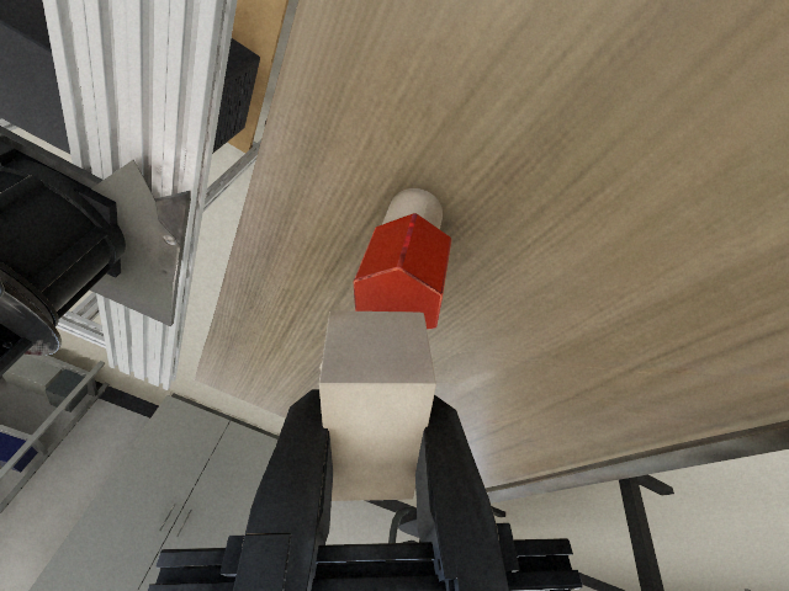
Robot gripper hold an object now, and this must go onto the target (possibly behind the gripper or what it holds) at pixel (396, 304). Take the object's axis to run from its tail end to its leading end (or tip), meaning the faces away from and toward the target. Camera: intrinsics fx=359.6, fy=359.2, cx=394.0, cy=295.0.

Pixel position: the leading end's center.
(374, 377)
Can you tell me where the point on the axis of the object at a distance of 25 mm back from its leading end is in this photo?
(374, 440)
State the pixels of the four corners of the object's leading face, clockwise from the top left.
(329, 309), (424, 311), (407, 428), (335, 428)
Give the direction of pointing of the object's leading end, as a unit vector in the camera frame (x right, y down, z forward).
[-0.05, -0.59, 0.80]
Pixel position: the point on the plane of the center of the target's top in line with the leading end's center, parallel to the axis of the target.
(395, 301)
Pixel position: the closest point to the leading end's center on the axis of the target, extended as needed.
(374, 381)
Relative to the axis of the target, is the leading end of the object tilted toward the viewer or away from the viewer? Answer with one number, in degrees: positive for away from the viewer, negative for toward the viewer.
12.8
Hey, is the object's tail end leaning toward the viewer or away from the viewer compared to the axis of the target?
toward
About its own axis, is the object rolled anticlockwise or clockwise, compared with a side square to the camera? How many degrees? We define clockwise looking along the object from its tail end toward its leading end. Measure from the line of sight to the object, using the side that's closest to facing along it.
clockwise, 2.0 deg
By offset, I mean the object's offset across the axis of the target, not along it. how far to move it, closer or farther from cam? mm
farther, 2 mm
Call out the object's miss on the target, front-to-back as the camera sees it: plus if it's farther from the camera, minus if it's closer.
-2 mm
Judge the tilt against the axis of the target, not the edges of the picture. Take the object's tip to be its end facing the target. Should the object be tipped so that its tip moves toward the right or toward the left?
Its tip should move toward the right.
